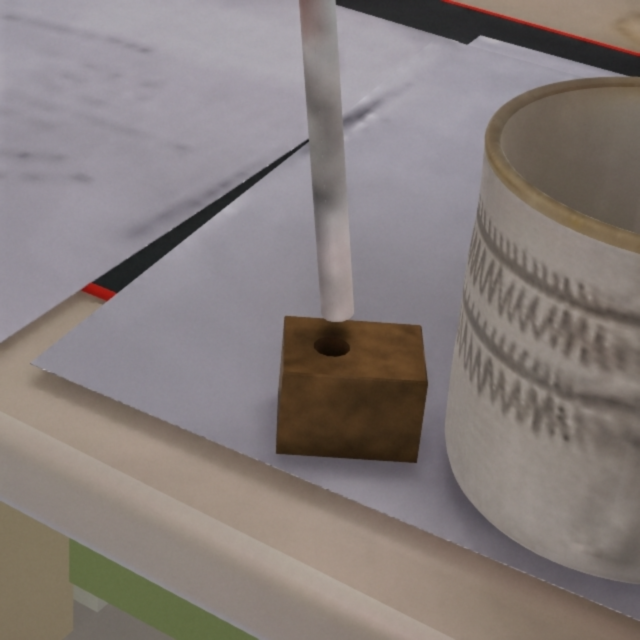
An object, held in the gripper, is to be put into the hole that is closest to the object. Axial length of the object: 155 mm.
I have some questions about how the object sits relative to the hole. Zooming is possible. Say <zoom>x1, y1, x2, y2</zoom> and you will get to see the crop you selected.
<zoom>260, 220, 450, 410</zoom>
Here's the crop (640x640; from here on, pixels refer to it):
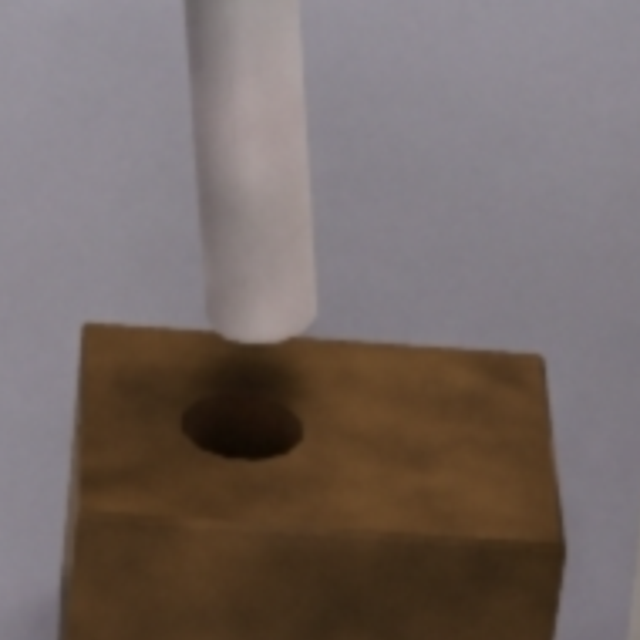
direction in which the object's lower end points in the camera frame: [0.06, 0.88, 0.47]
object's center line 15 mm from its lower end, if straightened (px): [282, 137]
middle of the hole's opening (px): [242, 426]
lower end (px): [262, 325]

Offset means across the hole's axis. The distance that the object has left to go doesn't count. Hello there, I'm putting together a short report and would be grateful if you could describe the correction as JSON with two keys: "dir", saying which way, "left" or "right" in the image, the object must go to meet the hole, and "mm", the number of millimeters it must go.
{"dir": "left", "mm": 1}

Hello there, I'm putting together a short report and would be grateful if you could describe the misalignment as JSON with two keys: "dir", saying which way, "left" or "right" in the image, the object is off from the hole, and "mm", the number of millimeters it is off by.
{"dir": "right", "mm": 1}
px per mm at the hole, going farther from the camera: 7.7
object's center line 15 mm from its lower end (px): [250, 132]

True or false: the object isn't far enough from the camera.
False

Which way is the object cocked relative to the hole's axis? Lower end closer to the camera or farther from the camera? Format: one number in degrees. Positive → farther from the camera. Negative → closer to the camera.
-2
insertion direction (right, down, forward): [-0.08, 0.85, 0.51]

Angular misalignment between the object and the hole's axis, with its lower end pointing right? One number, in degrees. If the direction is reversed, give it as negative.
9

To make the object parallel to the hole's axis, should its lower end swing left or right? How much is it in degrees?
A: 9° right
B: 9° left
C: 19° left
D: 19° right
B
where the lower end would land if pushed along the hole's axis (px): [257, 371]
